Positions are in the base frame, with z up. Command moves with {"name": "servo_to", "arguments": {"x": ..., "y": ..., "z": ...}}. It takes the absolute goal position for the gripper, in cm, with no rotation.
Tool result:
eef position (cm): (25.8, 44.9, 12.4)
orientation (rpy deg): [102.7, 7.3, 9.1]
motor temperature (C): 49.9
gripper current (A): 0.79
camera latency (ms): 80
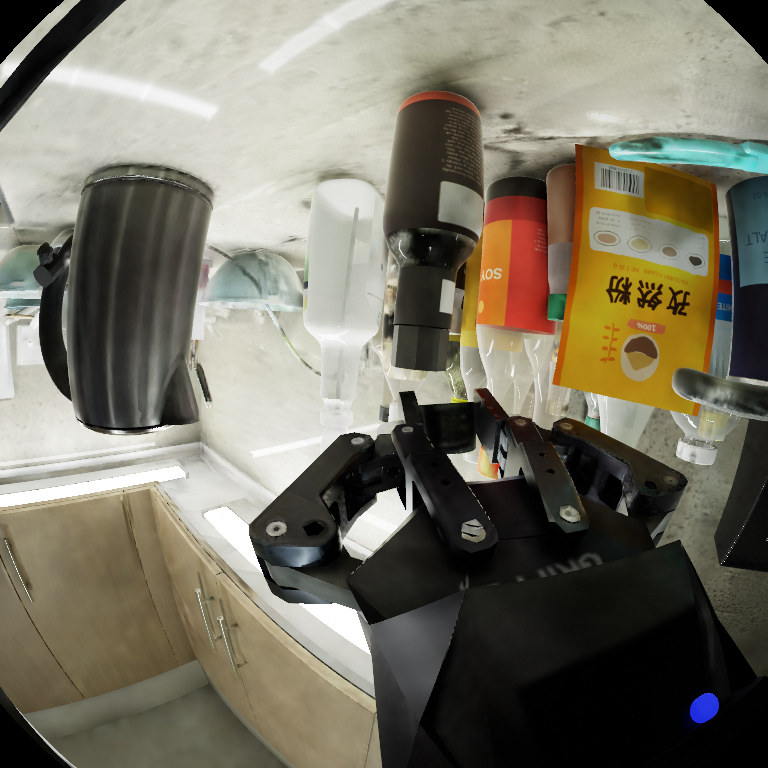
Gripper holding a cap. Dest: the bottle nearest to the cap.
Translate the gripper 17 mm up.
{"name": "servo_to", "arguments": {"x": 25.8, "y": 44.9, "z": 14.1}}
